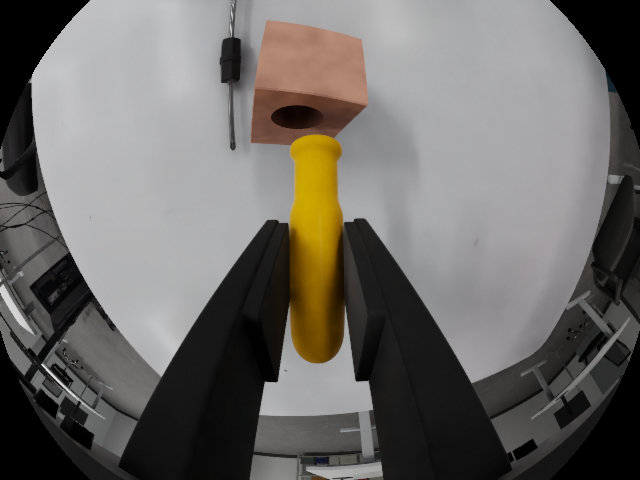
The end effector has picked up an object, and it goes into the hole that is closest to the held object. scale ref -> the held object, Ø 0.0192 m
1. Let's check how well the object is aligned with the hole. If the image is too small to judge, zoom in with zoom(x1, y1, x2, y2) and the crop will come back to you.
zoom(140, 20, 500, 380)
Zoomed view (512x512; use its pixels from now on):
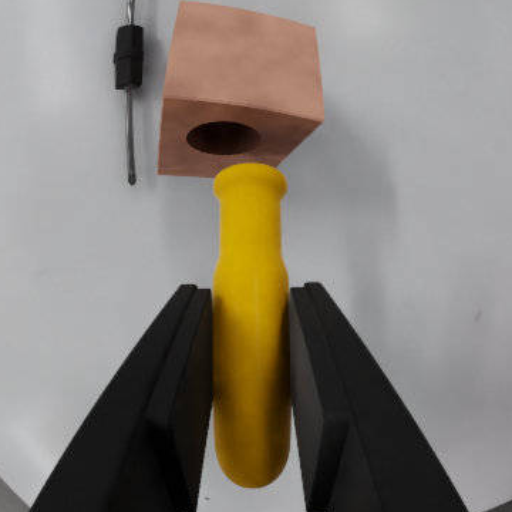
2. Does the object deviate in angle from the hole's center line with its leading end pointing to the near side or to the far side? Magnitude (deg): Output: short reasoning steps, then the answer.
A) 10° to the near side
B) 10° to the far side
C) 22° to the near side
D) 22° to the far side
If it were straight, the object would be seen about 69° from end-on
It's seen about 59° from end-on
Its back end leans 69 - 59 = 10° to the near side, so its leading end points to the far side
Answer: B
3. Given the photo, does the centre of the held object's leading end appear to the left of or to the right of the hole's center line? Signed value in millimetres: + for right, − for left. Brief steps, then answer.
Leading end at (250, 180), hole at (223, 139)
Gap along the axis ≈ 12.4 mm
Pushed straight in, it lands at (250, 139)
Its miss has a component of 27.0 px right
Scale that way ≈ 3.68 px/mm
Offset = 27.0 / 3.68 = 7.3 mm
Answer: +7.3
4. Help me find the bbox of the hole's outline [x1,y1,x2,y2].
[186, 121, 261, 155]
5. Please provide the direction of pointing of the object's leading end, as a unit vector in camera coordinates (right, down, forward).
[-0.01, -0.99, 0.13]
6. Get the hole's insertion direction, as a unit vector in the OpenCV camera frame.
[0.01, -1.00, -0.04]
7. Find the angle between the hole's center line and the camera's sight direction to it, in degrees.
62°
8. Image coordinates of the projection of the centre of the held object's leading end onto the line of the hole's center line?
(222, 180)
